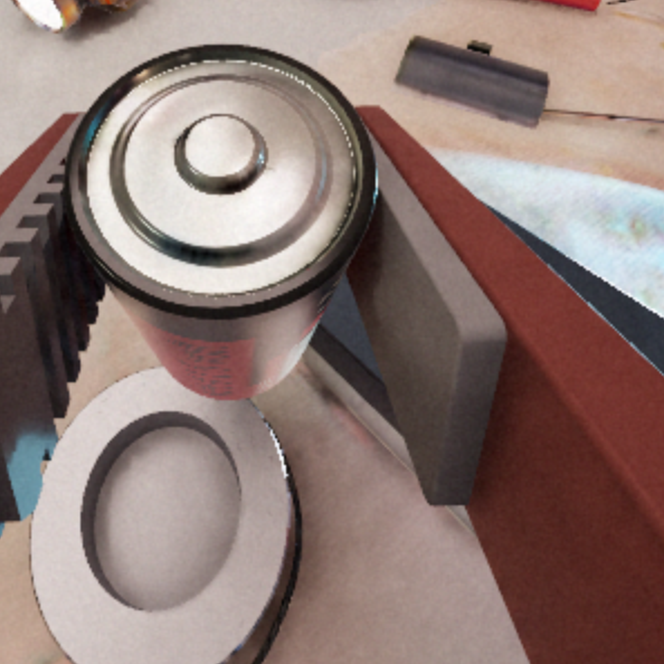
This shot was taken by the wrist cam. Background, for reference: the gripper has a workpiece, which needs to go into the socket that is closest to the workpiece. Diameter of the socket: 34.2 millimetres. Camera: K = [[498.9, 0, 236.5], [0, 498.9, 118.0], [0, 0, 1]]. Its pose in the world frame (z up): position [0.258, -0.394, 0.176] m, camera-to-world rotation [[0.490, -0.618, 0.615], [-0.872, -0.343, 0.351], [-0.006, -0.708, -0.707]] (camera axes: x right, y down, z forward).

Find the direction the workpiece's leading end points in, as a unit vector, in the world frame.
[0.14, 0.08, -0.99]
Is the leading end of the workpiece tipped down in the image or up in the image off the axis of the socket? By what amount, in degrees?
Up, 10°
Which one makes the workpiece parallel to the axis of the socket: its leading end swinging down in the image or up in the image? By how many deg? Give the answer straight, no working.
Down, 10°
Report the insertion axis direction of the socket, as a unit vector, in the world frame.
[0.00, 0.00, -1.00]
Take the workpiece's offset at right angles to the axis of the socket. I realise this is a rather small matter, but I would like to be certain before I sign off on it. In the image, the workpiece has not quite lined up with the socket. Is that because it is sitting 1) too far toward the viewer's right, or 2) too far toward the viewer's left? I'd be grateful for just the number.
1
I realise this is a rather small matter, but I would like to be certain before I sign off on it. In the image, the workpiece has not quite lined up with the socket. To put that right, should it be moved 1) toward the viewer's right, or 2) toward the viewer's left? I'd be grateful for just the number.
2
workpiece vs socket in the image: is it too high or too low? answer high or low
high
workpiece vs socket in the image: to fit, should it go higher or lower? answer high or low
low
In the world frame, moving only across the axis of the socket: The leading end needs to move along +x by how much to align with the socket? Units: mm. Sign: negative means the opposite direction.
-28.8
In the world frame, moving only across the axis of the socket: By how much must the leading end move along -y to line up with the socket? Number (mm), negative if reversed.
-1.0
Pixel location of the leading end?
[229, 308]
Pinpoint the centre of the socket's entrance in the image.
[161, 499]
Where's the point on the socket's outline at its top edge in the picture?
[169, 410]
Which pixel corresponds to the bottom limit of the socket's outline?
[152, 611]
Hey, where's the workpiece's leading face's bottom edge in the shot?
[228, 401]
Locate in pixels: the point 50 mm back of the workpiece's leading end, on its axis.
[222, 188]
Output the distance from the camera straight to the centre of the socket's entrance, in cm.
13.6 cm
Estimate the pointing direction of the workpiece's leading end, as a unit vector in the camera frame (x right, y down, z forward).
[0.00, 0.58, 0.81]
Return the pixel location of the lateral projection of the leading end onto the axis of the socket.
[133, 458]
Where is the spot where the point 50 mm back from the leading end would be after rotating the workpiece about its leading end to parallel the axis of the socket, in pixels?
[222, 131]
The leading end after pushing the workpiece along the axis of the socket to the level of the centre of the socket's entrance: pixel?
[232, 377]
